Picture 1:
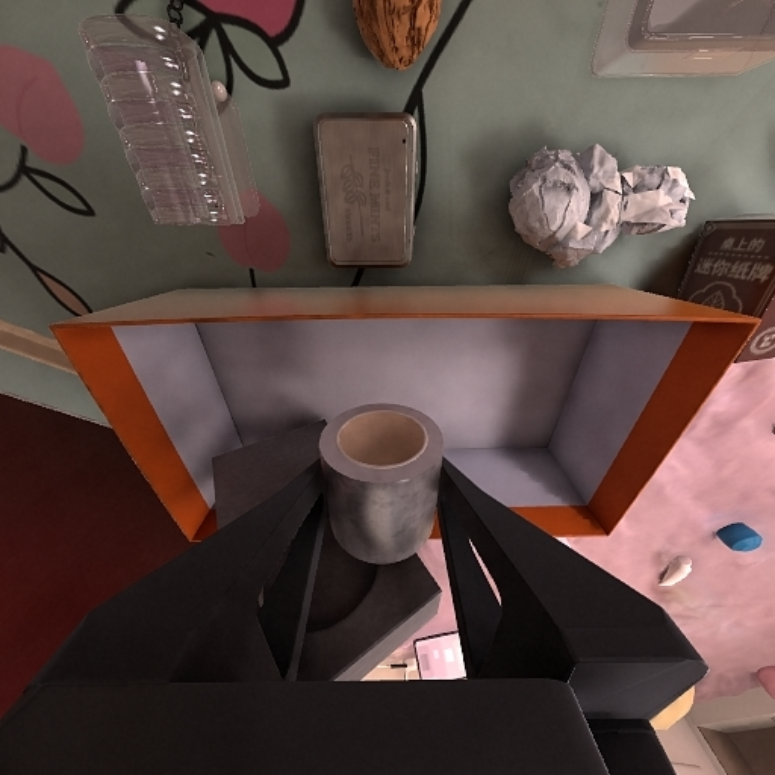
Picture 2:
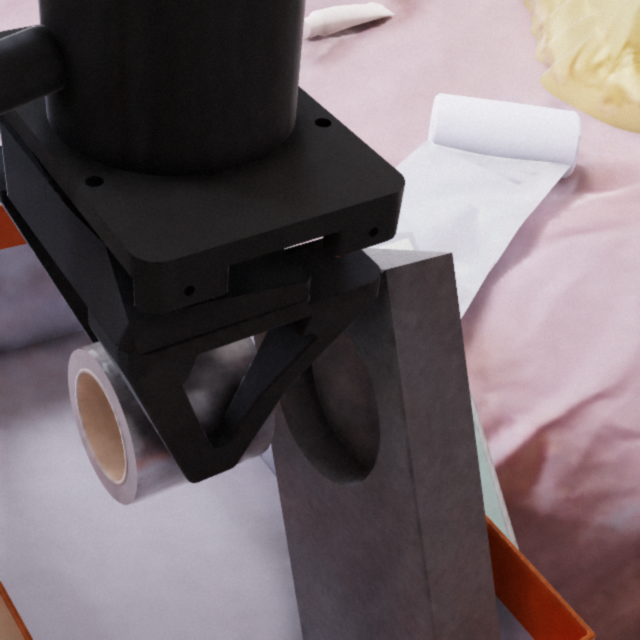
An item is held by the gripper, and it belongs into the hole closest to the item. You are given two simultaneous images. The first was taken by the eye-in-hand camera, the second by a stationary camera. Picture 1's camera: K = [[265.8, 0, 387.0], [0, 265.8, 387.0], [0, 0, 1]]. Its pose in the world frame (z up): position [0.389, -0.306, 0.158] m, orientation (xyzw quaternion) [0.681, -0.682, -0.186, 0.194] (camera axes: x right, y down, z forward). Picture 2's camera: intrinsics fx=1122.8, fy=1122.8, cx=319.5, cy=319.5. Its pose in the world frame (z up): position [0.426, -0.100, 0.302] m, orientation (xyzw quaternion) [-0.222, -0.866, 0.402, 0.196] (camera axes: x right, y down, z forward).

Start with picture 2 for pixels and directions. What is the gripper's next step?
Swing the item's back end 2.0° toward the top of the picture and 2.3° nearer to the camera, pivoting on its leading end. Move the item 11.7 mm toward the bottom of the picture and 27.1 mm nearer to the camera. Then push it straight in.
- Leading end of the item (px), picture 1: (382, 511)
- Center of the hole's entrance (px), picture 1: (319, 554)
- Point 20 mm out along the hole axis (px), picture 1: (313, 527)
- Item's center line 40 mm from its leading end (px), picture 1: (381, 440)
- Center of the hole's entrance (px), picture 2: (323, 396)
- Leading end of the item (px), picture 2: (235, 381)
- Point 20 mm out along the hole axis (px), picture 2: (262, 416)
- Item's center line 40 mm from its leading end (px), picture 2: (110, 424)
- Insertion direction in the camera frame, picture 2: [0.82, -0.23, 0.52]
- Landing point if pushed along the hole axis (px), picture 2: (268, 371)
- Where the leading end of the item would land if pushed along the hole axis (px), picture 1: (382, 526)
